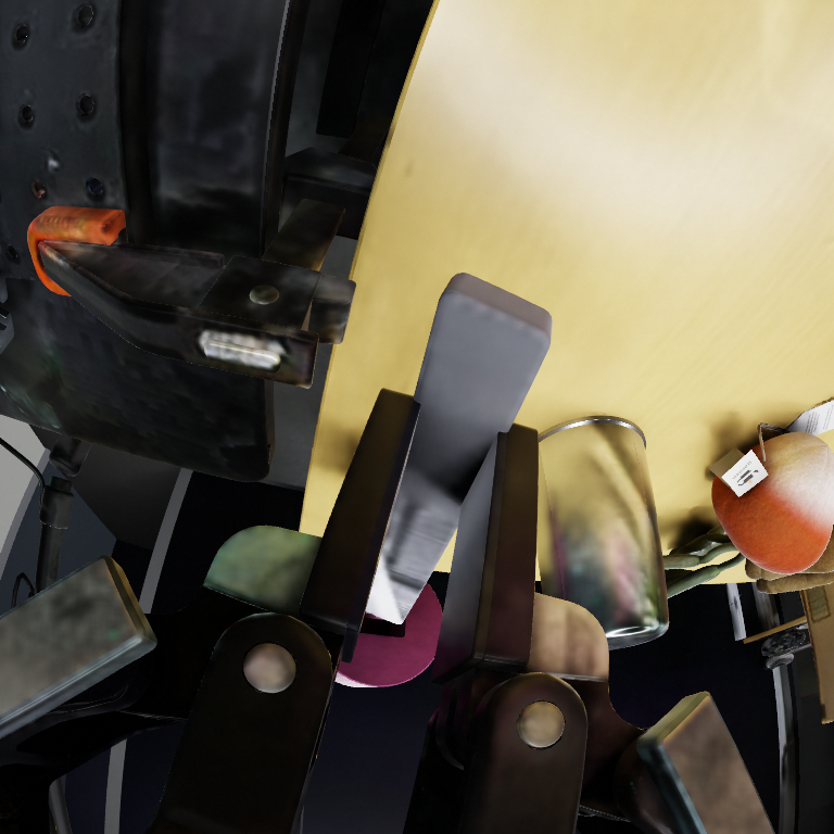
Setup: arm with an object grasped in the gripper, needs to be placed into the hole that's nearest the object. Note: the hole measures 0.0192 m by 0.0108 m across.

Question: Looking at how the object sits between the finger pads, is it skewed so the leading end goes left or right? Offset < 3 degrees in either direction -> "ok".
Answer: ok
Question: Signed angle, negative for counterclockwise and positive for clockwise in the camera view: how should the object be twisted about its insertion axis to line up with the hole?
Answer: -16°
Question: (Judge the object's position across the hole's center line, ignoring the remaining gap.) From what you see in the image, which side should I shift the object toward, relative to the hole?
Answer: The left
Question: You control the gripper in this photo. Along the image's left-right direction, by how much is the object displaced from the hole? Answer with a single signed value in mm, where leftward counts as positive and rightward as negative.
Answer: -1.2 mm
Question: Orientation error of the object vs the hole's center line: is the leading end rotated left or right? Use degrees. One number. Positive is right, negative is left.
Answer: +5
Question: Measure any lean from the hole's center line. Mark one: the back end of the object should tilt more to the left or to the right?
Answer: right
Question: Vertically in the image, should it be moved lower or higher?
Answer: Lower
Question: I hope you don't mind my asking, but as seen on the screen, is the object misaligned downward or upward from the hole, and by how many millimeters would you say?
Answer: Upward, 4.2 mm
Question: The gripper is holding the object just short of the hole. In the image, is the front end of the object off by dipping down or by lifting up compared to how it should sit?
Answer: down
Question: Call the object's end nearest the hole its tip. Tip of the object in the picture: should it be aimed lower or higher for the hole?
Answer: higher
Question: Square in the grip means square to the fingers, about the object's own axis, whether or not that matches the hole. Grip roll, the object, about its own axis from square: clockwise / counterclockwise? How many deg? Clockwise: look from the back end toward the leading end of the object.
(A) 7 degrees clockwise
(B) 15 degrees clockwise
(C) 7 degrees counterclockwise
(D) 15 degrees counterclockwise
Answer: A
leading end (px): (383, 609)
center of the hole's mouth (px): (379, 620)
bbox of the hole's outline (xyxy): [351, 602, 406, 637]
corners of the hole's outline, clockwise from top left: (355, 602), (406, 609), (404, 637), (351, 631)
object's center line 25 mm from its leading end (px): (394, 586)
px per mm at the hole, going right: 2.7
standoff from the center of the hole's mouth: 1.0 mm
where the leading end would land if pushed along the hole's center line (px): (383, 609)
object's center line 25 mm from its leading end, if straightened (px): (401, 594)
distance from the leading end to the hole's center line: 4.4 mm
